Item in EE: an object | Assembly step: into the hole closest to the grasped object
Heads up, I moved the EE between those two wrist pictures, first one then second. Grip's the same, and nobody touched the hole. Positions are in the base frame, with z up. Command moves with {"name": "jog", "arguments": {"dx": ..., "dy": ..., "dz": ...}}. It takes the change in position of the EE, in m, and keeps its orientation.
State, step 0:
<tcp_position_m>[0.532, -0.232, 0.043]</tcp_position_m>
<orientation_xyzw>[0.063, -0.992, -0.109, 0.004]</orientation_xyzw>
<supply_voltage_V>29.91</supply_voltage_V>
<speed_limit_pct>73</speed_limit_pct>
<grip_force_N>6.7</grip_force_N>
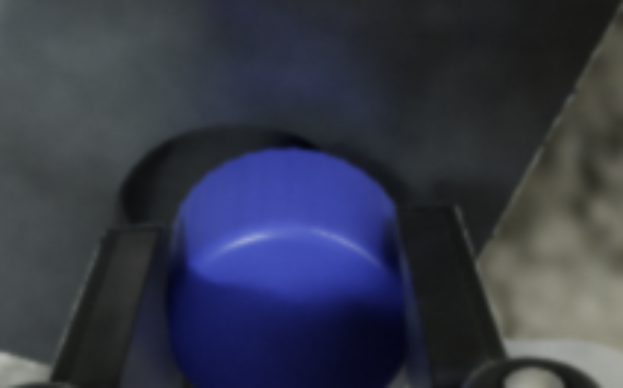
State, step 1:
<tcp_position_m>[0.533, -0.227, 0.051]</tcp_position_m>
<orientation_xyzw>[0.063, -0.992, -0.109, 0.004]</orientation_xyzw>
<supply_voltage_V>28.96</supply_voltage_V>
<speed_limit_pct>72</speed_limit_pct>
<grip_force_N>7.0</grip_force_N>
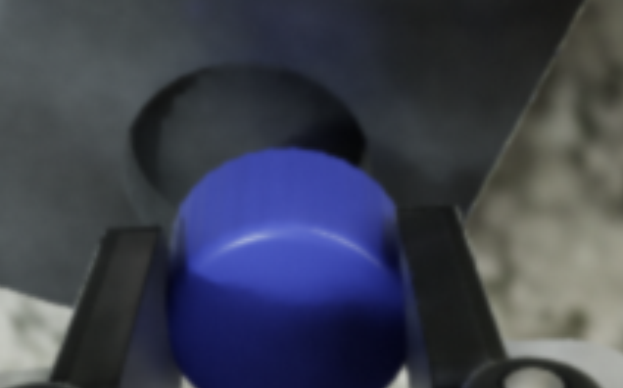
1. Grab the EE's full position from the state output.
[0.533, -0.227, 0.051]
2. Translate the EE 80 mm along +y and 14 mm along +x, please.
{"name": "jog", "arguments": {"dx": 0.014, "dy": 0.080, "dz": 0.000}}
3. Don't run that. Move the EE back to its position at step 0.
{"name": "jog", "arguments": {"dx": -0.001, "dy": -0.005, "dz": -0.008}}
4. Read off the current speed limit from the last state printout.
72%
